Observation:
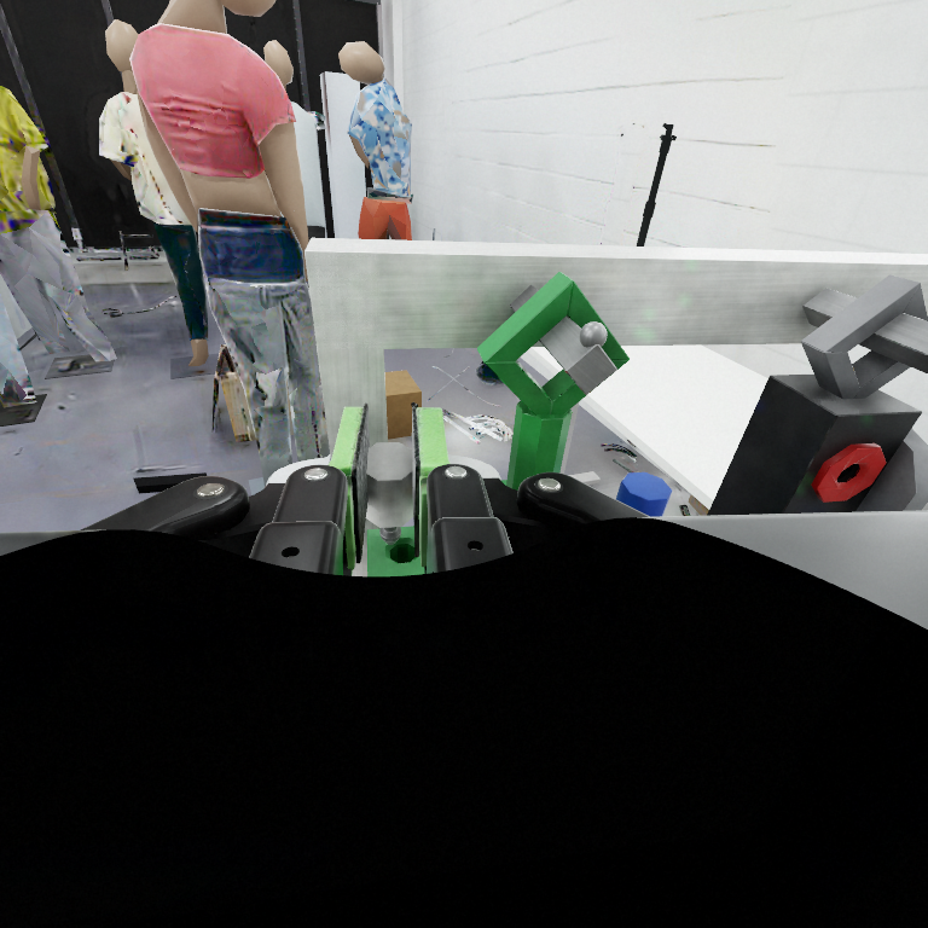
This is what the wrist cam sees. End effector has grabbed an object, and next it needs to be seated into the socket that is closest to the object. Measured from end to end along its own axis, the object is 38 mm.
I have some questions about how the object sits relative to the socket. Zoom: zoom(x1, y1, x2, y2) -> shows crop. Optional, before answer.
zoom(320, 440, 450, 570)
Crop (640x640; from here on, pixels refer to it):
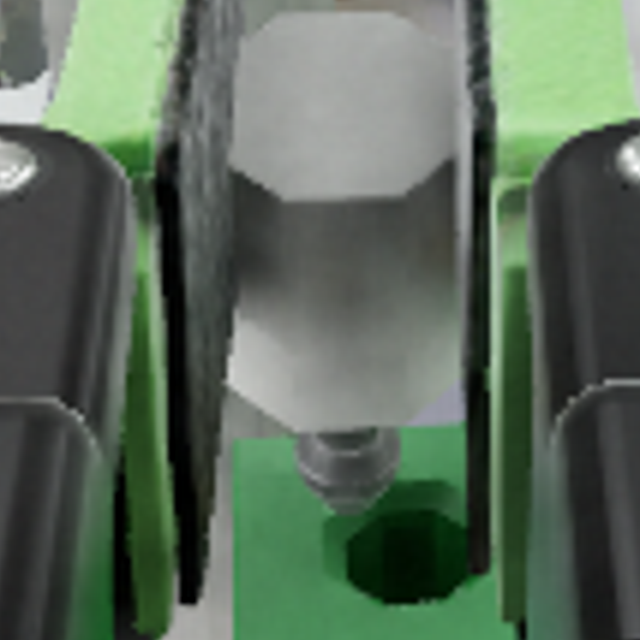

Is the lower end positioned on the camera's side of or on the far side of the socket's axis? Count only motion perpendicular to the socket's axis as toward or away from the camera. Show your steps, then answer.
Lower end at (349, 495), socket at (411, 541)
Gap along the axis ≈ 2.8 mm
Pushed straight in, it lands at (350, 525)
Its miss has a component of 19.7 px away from the camera
Scale that way ≈ 10.23 px/mm
Offset = 19.7 / 10.23 = 1.9 mm
Final answer: far side

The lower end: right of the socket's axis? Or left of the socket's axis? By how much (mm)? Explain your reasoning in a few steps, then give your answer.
Lower end at (349, 495), socket at (411, 541)
Gap along the axis ≈ 2.8 mm
Pushed straight in, it lands at (350, 525)
Its miss has a component of 59.7 px left
Scale that way ≈ 14.71 px/mm
Offset = 59.7 / 14.71 = 4.1 mm
Final answer: 4.1 mm left

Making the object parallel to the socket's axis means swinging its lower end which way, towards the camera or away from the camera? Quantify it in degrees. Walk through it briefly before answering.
If it were straight, the object would be seen about 47° from end-on
It's seen about 36° from end-on
Its back end leans 47 - 36 = 11° towards the camera, so its lower end points away from the camera
Final answer: 11 degrees towards

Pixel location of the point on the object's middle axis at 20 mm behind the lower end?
(344, 304)

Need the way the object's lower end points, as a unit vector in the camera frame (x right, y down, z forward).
[-0.09, 0.71, 0.69]

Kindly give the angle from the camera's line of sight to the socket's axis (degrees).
45

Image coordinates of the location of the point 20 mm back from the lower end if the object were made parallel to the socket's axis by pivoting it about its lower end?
(338, 266)

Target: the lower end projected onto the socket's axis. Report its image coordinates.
(410, 511)
